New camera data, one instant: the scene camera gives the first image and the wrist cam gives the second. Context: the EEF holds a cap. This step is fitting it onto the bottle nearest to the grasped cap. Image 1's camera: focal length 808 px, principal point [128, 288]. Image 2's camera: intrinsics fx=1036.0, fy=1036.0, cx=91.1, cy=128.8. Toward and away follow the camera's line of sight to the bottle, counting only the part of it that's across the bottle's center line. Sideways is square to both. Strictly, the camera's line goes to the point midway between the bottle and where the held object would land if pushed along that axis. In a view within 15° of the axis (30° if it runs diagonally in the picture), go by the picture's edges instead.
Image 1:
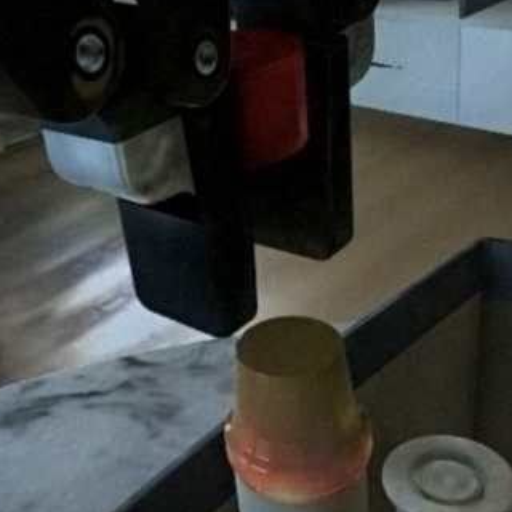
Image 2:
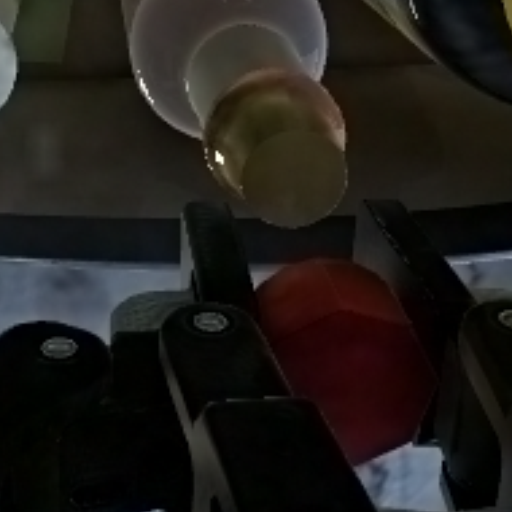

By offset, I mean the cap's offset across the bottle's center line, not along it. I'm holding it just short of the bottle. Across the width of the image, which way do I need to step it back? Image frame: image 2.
To the right.
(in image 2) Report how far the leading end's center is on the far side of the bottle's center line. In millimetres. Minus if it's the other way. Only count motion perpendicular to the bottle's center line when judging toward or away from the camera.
7
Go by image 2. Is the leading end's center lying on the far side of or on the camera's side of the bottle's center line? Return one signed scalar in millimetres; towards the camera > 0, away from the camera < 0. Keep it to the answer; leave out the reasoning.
-7
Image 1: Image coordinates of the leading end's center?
[232, 142]
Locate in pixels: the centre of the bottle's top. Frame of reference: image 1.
[288, 344]
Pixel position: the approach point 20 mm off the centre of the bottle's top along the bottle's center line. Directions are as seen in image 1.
[278, 241]
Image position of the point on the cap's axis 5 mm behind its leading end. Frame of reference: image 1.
[228, 112]
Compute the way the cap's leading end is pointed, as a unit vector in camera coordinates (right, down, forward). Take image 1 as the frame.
[0.17, 0.85, 0.50]
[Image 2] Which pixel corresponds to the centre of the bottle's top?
[294, 179]
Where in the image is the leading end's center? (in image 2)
[320, 333]
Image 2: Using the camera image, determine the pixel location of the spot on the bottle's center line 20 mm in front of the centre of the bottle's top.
[319, 229]
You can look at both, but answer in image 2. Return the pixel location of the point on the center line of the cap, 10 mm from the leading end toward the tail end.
[336, 372]
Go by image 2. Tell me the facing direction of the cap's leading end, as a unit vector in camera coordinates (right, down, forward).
[-0.01, -0.32, 0.95]
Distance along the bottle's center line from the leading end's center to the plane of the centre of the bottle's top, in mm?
34 mm
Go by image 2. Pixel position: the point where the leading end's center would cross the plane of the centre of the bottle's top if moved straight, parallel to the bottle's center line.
[277, 229]
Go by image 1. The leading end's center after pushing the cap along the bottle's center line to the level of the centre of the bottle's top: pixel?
[253, 322]
